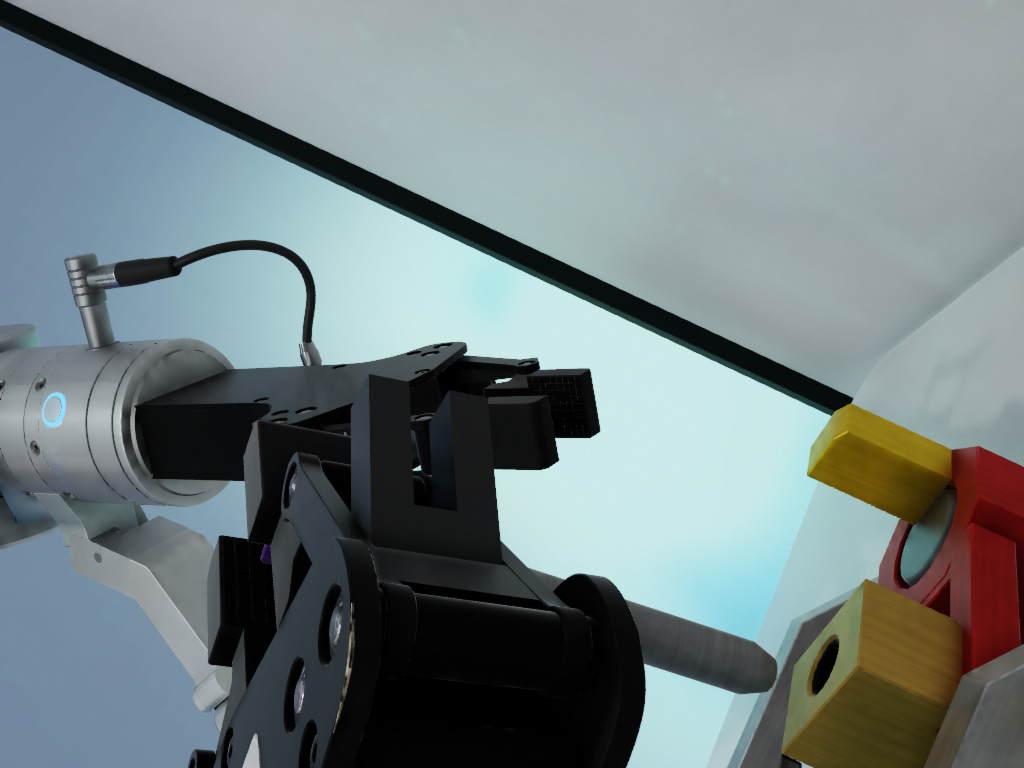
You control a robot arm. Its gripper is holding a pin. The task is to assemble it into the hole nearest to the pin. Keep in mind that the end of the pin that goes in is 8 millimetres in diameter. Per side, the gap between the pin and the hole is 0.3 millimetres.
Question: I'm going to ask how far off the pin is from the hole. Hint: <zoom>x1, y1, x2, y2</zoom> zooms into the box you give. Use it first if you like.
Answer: <zoom>580, 468, 880, 768</zoom>
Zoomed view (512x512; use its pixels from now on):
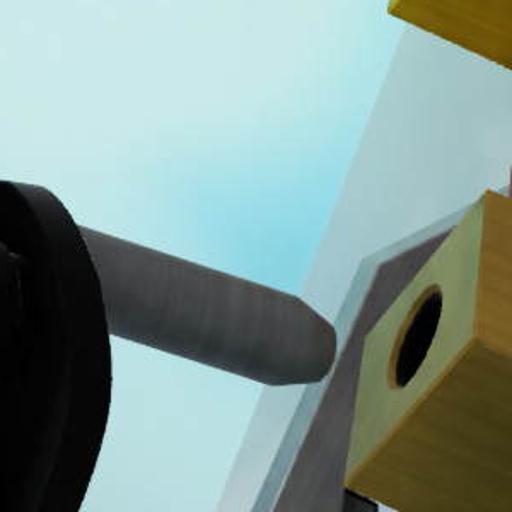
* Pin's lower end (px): (325, 354)
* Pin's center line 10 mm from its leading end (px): (219, 320)
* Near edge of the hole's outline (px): (429, 344)
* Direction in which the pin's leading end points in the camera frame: [0.94, 0.33, 0.13]
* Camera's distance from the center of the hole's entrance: 19.8 cm
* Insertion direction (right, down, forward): [0.90, 0.43, -0.04]
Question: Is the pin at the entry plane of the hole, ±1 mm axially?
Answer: No
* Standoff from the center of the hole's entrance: 8.0 mm
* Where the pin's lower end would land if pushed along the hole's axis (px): (409, 394)
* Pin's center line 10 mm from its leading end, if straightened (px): (220, 303)
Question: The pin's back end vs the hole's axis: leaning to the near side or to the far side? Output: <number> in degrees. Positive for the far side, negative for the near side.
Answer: -9
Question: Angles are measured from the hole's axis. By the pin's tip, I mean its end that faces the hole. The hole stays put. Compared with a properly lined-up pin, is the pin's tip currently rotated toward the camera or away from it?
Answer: The tip is rotated 9° away from the camera.
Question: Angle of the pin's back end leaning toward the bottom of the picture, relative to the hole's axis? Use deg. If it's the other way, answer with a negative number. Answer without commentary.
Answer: +7
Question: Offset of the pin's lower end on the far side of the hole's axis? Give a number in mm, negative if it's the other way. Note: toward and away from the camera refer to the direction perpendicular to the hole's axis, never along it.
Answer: -4.9
